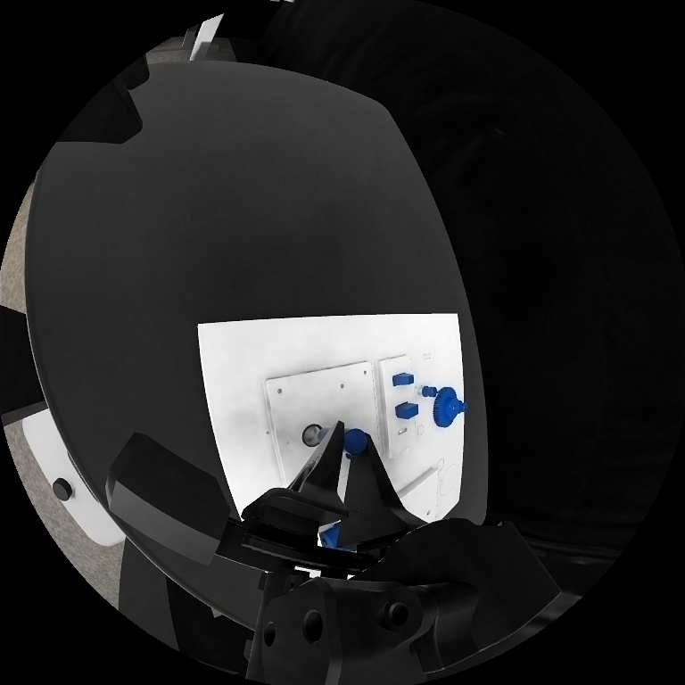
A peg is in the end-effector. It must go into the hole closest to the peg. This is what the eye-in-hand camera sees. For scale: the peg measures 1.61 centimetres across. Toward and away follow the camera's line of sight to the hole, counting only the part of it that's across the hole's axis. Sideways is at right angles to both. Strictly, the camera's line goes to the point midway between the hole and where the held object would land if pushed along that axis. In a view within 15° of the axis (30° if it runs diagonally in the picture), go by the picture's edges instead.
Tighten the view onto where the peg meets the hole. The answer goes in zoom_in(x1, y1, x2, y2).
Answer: zoom_in(250, 370, 390, 510)
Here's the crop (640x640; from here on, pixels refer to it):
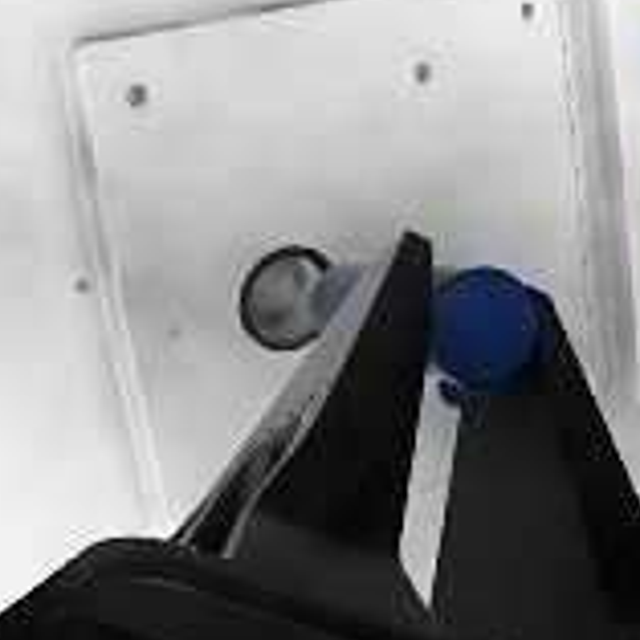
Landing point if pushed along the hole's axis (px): (280, 269)
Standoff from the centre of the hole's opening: 2.61 cm
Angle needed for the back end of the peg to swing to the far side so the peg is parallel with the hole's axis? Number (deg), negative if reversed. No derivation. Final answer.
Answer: 17.3
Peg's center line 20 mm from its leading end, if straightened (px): (425, 336)
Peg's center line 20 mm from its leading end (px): (399, 313)
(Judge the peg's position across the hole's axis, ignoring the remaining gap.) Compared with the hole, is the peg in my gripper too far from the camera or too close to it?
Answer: It's too close to the camera.
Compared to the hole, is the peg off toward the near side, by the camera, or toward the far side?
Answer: Toward the near side, 5.0 mm.
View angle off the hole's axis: 33.6°
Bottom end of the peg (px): (355, 304)
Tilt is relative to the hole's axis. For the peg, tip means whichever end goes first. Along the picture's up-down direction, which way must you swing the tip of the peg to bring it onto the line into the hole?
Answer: Upward
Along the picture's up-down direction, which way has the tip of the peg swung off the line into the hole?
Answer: Downward
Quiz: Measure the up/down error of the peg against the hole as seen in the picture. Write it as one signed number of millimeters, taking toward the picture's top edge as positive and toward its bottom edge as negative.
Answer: +4.5 mm
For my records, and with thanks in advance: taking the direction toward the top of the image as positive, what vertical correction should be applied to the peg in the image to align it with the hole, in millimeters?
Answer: -4.5 mm
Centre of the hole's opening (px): (289, 299)
